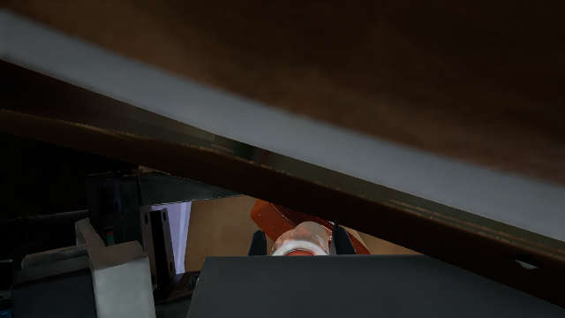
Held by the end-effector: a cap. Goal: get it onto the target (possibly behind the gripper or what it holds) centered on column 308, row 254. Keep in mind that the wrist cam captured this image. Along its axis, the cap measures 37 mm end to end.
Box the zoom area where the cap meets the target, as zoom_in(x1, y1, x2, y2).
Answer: zoom_in(240, 190, 340, 290)
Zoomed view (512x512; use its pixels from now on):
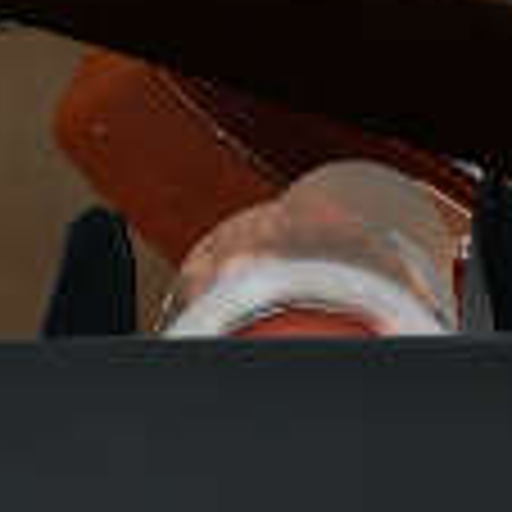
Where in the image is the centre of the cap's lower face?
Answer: (299, 338)
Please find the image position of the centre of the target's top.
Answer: (349, 329)
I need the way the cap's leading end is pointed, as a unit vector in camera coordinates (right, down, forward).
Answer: [0.03, 0.09, 1.00]
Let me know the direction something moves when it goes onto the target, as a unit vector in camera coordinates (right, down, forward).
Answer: [0.08, 0.02, 1.00]
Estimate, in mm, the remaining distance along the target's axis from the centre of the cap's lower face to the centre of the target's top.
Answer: Hard to tell from nearly end-on: probably 0 to 8 mm. A look from the side would help.
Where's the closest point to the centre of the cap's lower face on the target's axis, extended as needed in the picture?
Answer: (349, 337)
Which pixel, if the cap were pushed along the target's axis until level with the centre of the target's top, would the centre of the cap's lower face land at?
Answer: (300, 331)
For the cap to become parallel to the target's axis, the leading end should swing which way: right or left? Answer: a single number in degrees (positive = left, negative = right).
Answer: -2.8
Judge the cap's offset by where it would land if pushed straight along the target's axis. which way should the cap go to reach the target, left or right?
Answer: right
